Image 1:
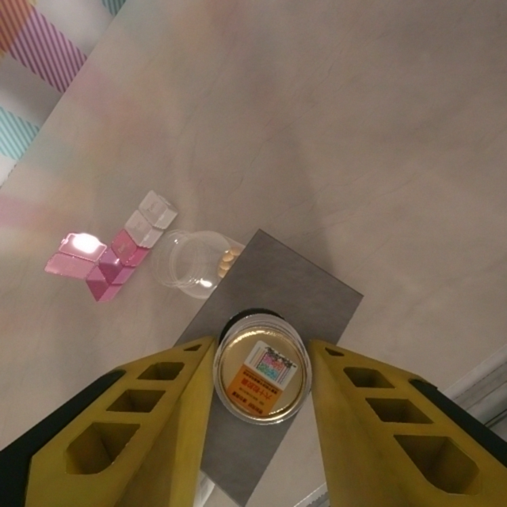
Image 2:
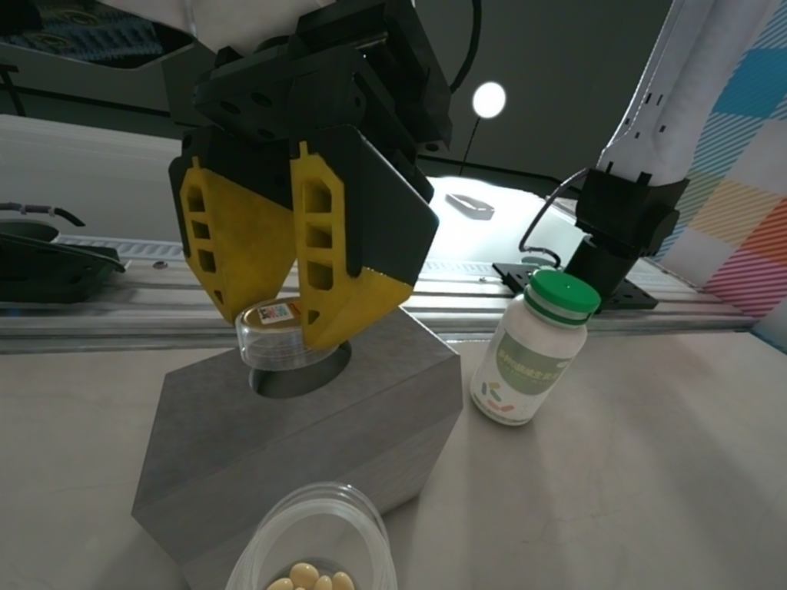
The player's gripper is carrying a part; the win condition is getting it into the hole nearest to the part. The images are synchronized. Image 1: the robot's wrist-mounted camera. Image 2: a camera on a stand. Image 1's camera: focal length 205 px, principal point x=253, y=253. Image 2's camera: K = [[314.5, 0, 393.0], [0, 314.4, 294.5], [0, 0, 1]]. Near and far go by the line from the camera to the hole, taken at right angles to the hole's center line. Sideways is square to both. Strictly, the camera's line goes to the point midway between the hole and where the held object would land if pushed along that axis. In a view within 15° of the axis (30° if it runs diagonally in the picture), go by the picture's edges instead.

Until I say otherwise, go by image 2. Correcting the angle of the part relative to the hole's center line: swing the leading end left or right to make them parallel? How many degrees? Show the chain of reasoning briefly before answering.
Leading end at x=293, y=344
10 mm back along its center line: x=289, y=322
If it were straight, that would be at x=285, y=324
The difference has a component of 4.4 px right
At about 2.64 px/mm, that's 4.4 / 2.64 = 1.7 mm
Its rear end leans asin(1.7 / 10) = 10° that way, so its leading end points left
=> Right, 10°
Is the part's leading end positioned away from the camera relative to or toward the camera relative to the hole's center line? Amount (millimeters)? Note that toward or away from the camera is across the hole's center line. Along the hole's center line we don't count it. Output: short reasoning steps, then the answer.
Leading end at x=293, y=344, hole at x=301, y=360
Gap along the axis ≈ 7.4 mm
Pushed straight in, it lands at x=298, y=358
Its miss has a component of 2.8 px away from the camera
Scale that way ≈ 1.33 px/mm
Offset = 2.8 / 1.33 = 2.1 mm
=> Away, 2.1 mm
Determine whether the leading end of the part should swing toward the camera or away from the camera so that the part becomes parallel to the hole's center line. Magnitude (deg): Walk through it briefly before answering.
If it were straight, the part would be seen about 59° from end-on
It's seen about 63° from end-on
Its rear end leans 63 - 59 = 4° away from the camera, so its leading end points toward the camera
=> Away, 4°
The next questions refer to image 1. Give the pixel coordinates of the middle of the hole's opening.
x=257, y=352
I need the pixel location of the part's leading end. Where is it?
x=262, y=356
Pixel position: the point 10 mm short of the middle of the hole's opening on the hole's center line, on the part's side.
x=257, y=357
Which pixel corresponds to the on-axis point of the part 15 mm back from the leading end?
x=261, y=373
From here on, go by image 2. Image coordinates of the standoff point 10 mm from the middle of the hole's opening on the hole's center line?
x=294, y=340
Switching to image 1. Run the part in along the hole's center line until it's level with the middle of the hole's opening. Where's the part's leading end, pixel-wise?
x=262, y=353
